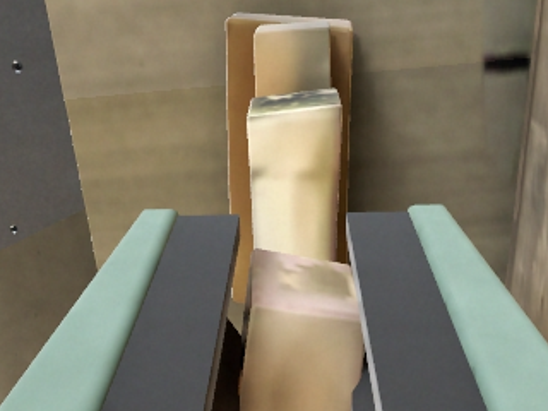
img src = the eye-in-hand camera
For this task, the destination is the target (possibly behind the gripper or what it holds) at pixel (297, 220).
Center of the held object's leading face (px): [298, 321]
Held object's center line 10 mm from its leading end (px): [299, 371]
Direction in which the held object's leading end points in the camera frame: [0.02, -0.28, 0.96]
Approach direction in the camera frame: [0.02, -0.28, 0.96]
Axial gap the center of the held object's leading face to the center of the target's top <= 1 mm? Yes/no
No
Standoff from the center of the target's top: 42.6 mm
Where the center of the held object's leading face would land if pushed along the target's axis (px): [297, 194]
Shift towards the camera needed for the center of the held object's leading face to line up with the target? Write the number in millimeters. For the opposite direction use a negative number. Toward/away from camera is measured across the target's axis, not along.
-5.5
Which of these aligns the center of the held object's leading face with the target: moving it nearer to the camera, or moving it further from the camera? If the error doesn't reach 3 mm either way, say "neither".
Further
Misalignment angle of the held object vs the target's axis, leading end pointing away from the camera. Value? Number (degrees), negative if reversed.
0
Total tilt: 0 deg
